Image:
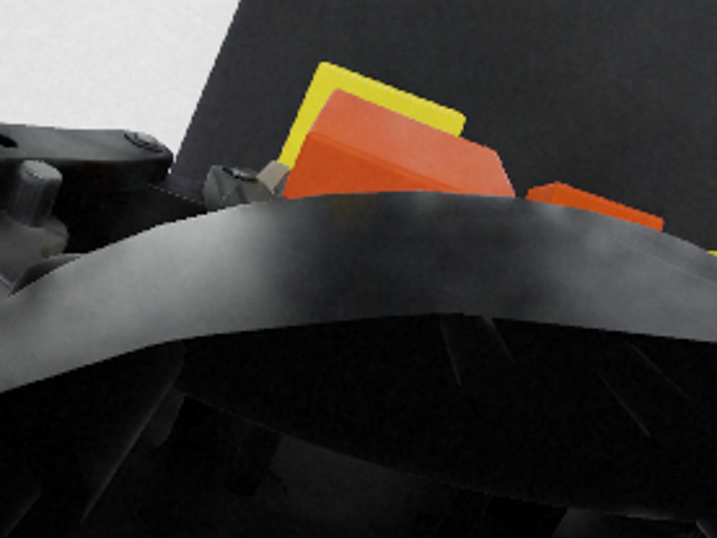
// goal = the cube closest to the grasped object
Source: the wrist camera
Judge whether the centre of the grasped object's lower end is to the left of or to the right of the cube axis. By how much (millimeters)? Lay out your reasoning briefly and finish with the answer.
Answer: Leading end at (383, 195), cube at (363, 160)
Gap along the axis ≈ 11.5 mm
Pushed straight on, it lands at (383, 197)
Its miss has a component of 19.7 px to the right
Scale that way ≈ 3.29 px/mm
Offset = 19.7 / 3.29 = 6.0 mm
So: 6.0 mm right

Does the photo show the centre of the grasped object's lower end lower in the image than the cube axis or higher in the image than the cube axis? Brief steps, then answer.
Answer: Leading end at (383, 195), cube at (363, 160)
Gap along the axis ≈ 11.5 mm
Pushed straight on, it lands at (383, 197)
Its miss has a component of 36.9 px toward the bottom of the picture
Scale that way ≈ 3.24 px/mm
Offset = 36.9 / 3.24 = 11.4 mm
So: Lower
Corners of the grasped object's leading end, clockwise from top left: (334, 85), (498, 150), (428, 293), (273, 234)
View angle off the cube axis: 5°
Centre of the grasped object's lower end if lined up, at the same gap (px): (362, 156)
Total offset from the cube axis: 12.9 mm
